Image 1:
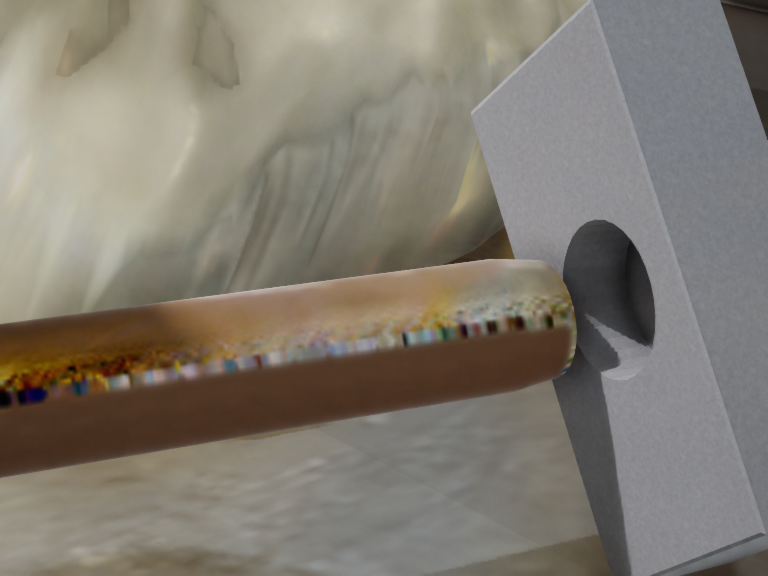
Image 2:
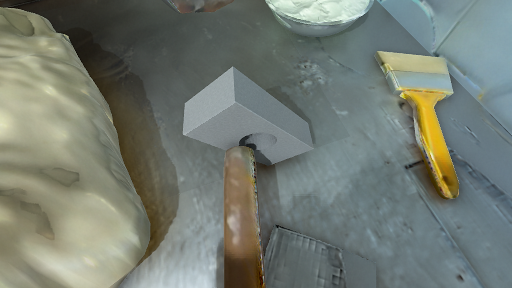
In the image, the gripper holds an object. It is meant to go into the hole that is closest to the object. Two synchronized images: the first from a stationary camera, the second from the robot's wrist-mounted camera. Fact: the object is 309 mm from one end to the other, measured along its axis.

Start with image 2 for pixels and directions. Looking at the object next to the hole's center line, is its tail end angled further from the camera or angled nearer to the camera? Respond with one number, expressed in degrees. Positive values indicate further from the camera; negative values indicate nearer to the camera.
-1
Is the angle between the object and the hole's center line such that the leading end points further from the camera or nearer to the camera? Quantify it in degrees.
Further, 1°
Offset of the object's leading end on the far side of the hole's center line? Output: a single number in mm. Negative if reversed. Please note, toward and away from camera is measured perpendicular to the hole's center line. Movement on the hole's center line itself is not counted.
10
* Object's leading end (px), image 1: (551, 319)
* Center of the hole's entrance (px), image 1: (607, 301)
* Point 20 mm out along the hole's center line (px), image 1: (519, 317)
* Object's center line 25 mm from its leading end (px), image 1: (444, 336)
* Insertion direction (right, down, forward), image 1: [0.89, -0.15, 0.44]
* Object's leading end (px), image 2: (239, 150)
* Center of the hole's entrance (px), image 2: (258, 142)
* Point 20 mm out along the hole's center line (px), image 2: (260, 164)
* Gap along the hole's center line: 2 mm
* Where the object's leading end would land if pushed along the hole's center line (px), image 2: (239, 149)
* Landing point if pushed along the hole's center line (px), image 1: (558, 318)
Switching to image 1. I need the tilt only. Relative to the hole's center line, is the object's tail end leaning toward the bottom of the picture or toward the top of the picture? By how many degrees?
Up, 1°
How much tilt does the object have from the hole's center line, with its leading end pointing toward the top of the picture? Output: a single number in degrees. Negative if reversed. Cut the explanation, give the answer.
-1
